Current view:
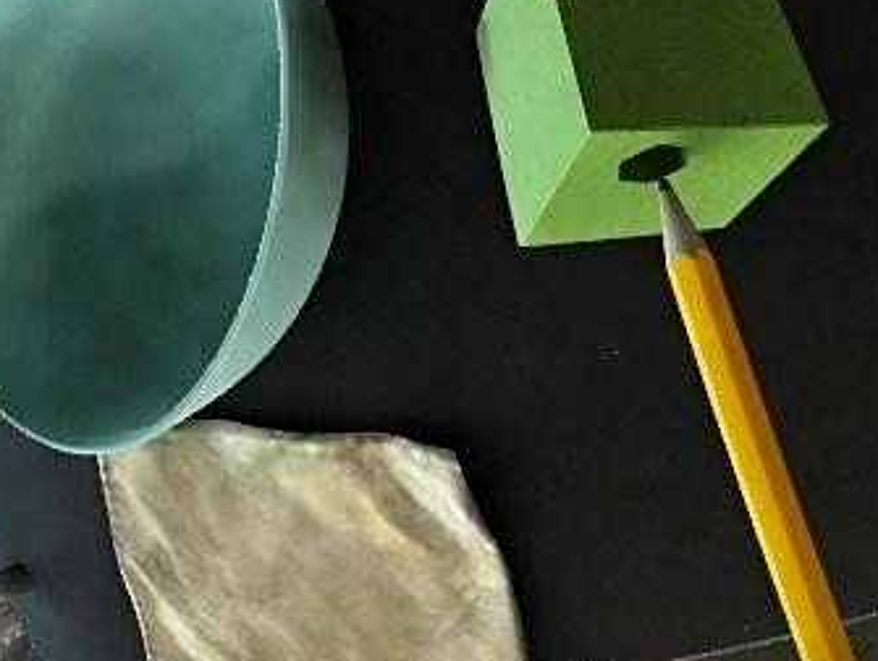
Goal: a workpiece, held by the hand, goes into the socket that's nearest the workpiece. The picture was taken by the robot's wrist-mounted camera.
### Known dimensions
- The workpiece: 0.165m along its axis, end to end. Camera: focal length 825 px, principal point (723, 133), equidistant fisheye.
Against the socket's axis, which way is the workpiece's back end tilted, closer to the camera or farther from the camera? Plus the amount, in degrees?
5.5° farther
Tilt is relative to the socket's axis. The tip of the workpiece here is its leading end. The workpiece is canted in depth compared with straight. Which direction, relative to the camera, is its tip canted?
Toward the camera
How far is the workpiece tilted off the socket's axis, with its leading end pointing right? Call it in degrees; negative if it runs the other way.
-0.8
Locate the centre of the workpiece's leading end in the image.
(662, 178)
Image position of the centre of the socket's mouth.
(654, 164)
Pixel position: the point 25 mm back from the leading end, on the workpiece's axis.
(709, 321)
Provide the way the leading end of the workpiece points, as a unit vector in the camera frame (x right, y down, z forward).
[-0.32, -0.89, 0.34]
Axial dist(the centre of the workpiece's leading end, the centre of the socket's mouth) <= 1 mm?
no
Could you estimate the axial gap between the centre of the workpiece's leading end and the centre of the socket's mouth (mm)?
4
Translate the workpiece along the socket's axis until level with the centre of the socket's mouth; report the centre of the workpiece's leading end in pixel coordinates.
(655, 157)
